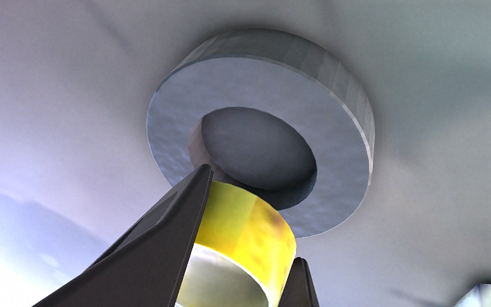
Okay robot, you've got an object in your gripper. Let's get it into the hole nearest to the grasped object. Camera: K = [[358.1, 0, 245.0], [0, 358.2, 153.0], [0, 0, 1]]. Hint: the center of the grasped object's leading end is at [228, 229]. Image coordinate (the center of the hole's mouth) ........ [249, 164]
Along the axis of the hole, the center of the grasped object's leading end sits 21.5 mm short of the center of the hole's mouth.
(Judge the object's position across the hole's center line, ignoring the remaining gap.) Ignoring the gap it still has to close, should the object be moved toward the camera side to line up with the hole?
Yes

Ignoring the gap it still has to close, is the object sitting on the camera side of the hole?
No

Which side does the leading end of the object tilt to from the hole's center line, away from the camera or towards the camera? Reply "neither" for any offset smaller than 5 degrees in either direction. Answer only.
neither

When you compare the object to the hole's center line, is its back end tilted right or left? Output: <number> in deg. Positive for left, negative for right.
+0.5
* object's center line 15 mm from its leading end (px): [207, 276]
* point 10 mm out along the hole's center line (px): [239, 186]
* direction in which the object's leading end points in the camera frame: [0.32, -0.63, 0.71]
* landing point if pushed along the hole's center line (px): [251, 177]
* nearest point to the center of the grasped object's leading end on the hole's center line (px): [225, 215]
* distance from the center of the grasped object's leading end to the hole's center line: 5.7 mm
